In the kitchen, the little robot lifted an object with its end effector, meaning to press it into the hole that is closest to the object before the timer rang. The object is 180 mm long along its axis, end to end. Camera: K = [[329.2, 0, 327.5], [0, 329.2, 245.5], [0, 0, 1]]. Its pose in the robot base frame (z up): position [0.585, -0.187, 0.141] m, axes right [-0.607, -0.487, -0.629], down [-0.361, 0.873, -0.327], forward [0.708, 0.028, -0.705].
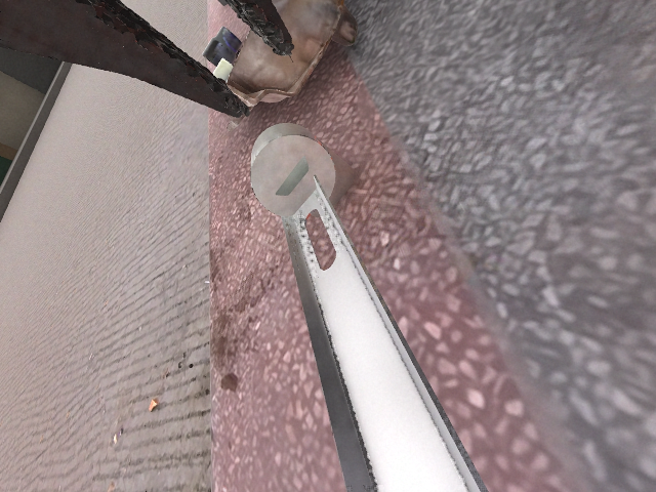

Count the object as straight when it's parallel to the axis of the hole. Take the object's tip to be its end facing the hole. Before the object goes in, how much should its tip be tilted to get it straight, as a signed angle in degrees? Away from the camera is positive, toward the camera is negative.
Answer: +5.7°

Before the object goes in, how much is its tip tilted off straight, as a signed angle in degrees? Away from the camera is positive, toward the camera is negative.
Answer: -5.7°

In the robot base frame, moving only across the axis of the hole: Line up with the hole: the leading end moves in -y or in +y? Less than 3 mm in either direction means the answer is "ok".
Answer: ok

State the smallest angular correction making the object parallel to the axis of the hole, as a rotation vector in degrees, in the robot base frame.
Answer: [2, 5, 2]

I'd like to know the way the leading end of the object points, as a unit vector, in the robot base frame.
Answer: [0.91, -0.34, -0.25]
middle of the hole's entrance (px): (294,178)
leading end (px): (302,199)
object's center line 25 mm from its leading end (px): (314,232)
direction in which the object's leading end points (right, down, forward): [-0.23, -0.54, 0.81]
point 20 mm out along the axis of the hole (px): (299,192)
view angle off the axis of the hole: 17.3°
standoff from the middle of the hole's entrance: 29 mm
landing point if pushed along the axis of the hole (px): (294,177)
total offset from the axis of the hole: 0 mm
